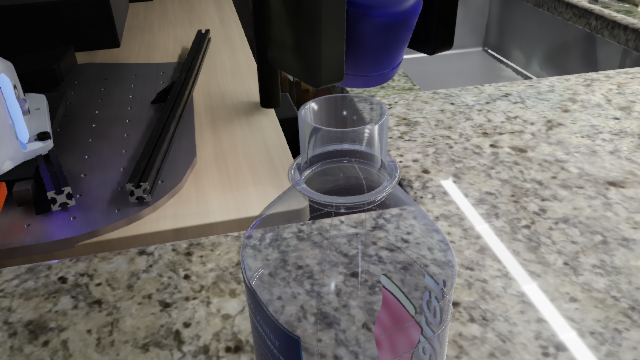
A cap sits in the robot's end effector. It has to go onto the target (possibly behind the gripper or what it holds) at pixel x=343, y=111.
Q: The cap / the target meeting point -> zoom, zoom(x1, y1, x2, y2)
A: zoom(250, 0, 470, 220)
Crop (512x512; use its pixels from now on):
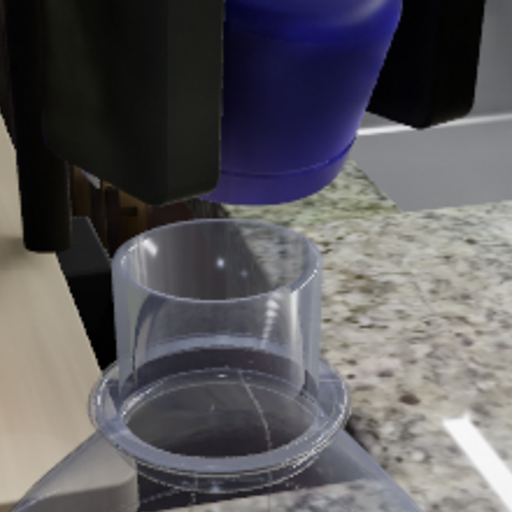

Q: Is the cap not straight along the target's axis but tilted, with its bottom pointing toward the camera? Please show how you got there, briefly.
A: If it were straight, the cap would be seen about 72° from end-on
It's seen about 55° from end-on
Its back end leans 72 - 55 = 17° toward the camera, so its bottom points away from the camera
Final answer: no

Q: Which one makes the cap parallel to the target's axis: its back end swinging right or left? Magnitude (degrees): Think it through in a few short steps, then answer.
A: Bottom at [216, 116]
10 mm back along its center line: [239, 40]
If it were straight, that would be at [215, 26]
The difference has a component of 23.0 px right
At about 9.3 px/mm, that's 23.0 / 9.3 = 2.5 mm
Its back end leans asin(2.5 / 10) = 14° that way, so its bottom points left
Final answer: 14° left
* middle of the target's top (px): [216, 259]
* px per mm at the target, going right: 8.4
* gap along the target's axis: 17.4 mm
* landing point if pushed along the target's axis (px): [218, 258]
